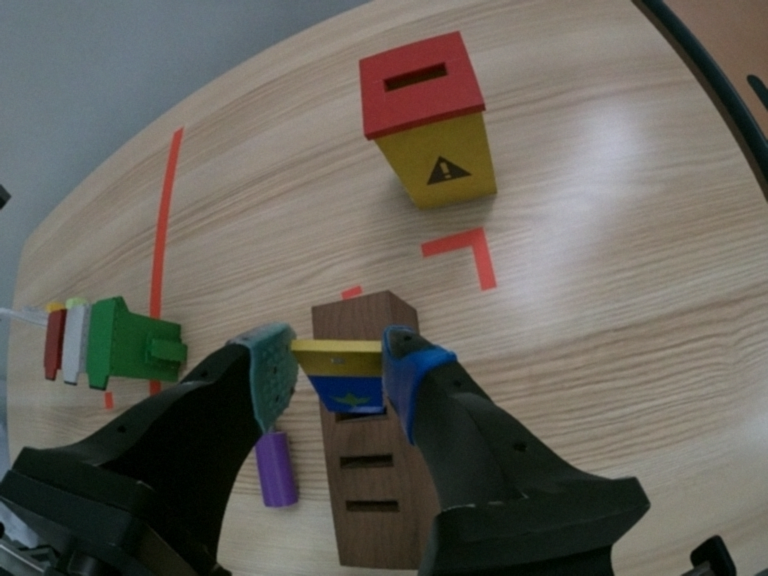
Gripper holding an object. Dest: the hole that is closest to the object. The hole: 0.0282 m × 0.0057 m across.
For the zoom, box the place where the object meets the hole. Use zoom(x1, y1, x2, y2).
zoom(180, 260, 460, 540)
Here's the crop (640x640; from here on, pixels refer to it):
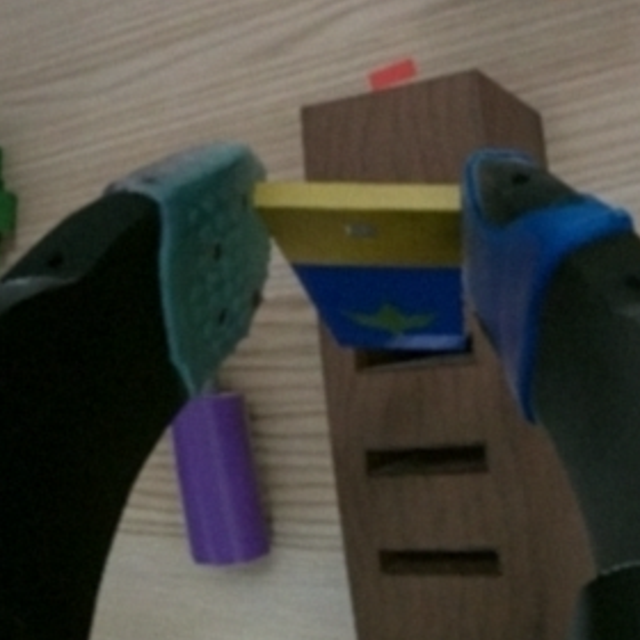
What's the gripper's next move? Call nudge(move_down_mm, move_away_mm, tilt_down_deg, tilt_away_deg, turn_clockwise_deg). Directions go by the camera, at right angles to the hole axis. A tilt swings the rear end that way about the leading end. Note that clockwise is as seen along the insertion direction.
nudge(3.0, 4.3, 14, 22, -4)
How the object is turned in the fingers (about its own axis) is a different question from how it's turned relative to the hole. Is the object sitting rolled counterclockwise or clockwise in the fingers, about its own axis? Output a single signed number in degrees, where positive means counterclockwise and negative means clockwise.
-1
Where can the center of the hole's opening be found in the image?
(411, 354)
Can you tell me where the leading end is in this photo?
(402, 341)
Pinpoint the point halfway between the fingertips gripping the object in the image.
(369, 152)
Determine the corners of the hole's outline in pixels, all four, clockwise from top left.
(351, 345), (471, 333), (475, 363), (354, 373)
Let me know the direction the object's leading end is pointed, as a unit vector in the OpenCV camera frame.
[0.01, 0.53, 0.85]
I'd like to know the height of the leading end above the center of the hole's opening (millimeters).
12.9
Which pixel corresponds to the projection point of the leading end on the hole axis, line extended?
(385, 358)
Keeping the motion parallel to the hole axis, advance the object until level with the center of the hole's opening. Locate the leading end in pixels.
(426, 338)
